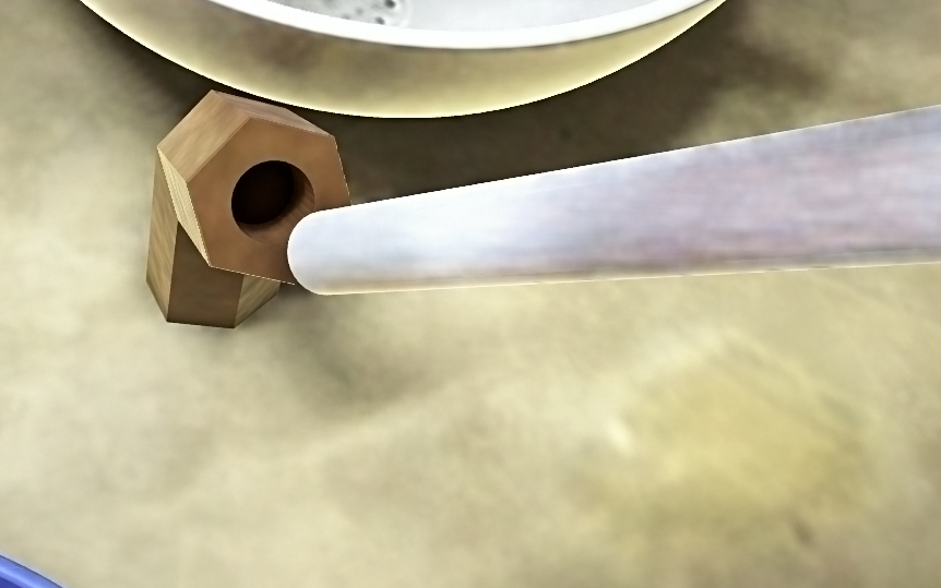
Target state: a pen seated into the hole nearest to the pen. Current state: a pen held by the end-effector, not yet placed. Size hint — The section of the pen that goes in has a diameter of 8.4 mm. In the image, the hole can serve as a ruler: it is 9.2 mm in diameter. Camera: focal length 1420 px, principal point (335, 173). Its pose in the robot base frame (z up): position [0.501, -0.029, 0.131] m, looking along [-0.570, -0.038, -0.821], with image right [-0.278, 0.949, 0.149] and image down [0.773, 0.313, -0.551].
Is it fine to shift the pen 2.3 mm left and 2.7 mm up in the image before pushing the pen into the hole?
No. Swing the pen's back end 13° left and 14° down in the image, pivoting on its leading end. Then make that move, and slide it straight in.

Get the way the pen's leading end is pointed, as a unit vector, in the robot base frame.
[-0.31, -0.43, -0.85]

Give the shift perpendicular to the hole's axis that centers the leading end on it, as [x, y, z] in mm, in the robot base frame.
[-0.8, -2.9, 1.9]

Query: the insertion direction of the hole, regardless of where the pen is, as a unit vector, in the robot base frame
[-0.61, -0.31, -0.73]

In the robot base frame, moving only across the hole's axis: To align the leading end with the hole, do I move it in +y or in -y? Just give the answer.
-y
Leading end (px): (323, 253)
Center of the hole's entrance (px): (273, 202)
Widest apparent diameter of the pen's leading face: 84 px
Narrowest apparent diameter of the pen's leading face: 74 px
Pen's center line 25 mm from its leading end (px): (452, 238)
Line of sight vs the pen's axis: 26°
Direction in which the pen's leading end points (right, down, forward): [-0.45, 0.10, 0.89]
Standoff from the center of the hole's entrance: 13.7 mm
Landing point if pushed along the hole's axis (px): (294, 225)
